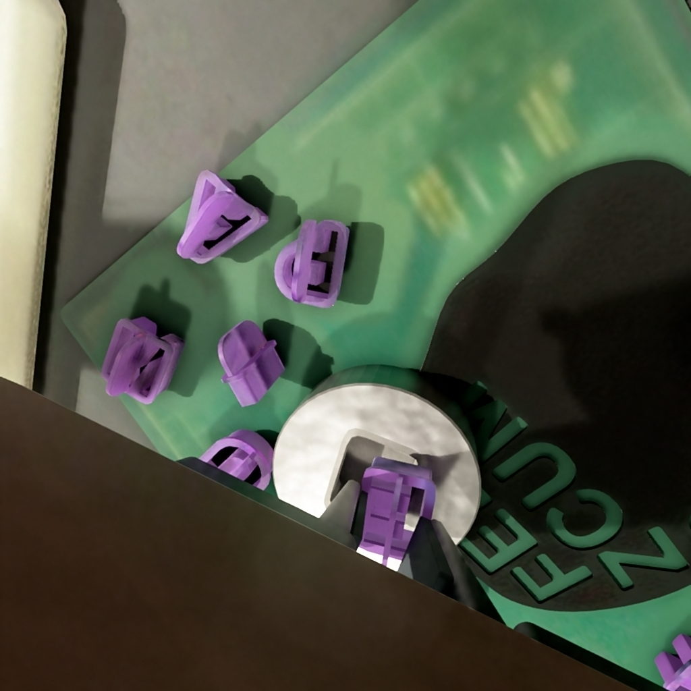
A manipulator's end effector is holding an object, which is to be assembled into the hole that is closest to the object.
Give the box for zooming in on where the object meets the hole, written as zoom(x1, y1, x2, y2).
zoom(260, 320, 530, 590)
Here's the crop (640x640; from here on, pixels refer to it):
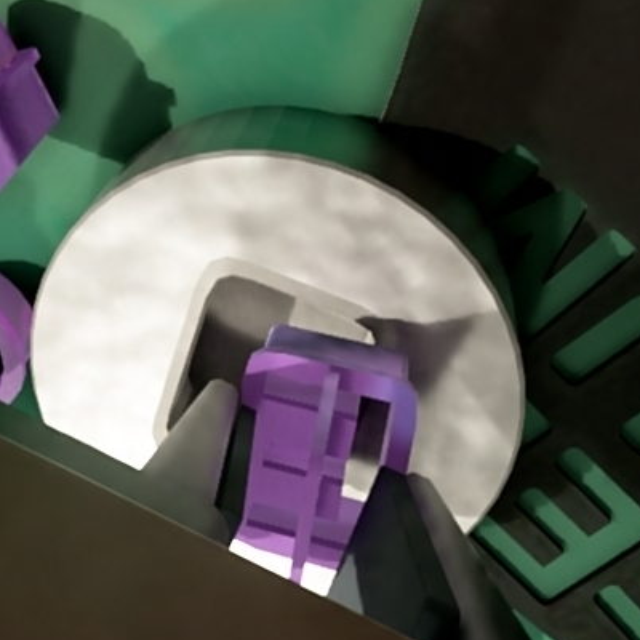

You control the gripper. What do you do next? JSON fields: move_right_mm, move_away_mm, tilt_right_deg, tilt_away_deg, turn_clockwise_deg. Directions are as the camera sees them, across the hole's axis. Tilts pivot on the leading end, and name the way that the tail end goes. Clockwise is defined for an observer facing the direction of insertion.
{"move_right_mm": -8.9, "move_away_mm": 0.2, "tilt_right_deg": 1, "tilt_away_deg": 4, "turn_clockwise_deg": 11}

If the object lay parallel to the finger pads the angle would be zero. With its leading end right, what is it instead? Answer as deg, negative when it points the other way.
0.4

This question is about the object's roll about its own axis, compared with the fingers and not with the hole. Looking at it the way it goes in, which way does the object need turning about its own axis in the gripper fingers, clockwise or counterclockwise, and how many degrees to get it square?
13.7° clockwise

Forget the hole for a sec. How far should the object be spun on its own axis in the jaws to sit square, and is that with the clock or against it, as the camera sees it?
13.7 degrees with the clock

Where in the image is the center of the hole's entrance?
[264, 387]

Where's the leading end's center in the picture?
[325, 418]

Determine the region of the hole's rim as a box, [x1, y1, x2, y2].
[155, 265, 384, 504]

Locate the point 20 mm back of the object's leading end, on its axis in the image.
[308, 506]

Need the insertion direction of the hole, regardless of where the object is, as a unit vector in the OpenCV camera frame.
[0.21, -0.25, 0.94]

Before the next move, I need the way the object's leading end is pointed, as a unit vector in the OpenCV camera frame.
[0.21, -0.18, 0.96]

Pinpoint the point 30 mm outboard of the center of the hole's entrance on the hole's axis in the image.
[223, 535]

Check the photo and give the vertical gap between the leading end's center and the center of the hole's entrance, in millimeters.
3 mm

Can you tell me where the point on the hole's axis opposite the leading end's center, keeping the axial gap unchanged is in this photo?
[260, 401]

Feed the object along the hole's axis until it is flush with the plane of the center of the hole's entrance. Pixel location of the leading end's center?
[328, 403]

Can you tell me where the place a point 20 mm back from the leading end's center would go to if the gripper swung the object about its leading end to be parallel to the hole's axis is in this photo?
[308, 518]

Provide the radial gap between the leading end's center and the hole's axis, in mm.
9 mm

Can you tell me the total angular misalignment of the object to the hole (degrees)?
4.4 deg
